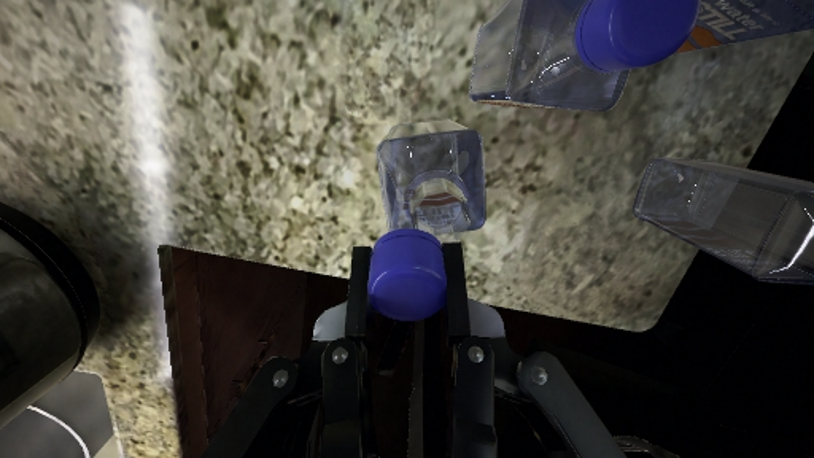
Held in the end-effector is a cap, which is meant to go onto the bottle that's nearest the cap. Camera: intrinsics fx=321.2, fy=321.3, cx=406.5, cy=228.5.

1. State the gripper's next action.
Swing the cap's back end 16 deg toward the camera, pivoting on its leading end. Shift the cap 15.3 mm right and 14.5 mm toward the camera. Then push it straight on.

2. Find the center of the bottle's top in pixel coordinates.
(440, 218)

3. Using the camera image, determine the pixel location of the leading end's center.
(408, 257)

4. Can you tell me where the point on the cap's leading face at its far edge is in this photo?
(411, 283)

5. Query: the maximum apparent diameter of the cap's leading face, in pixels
74 px

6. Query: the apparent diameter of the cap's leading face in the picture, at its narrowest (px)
55 px

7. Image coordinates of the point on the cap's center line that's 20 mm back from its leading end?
(408, 293)

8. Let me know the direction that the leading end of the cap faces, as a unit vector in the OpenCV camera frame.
[0.00, -0.60, 0.80]

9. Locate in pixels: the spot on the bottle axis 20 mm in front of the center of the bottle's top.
(445, 237)

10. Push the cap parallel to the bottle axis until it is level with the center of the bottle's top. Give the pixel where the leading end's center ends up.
(408, 252)

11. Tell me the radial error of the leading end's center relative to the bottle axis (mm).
21.1 mm
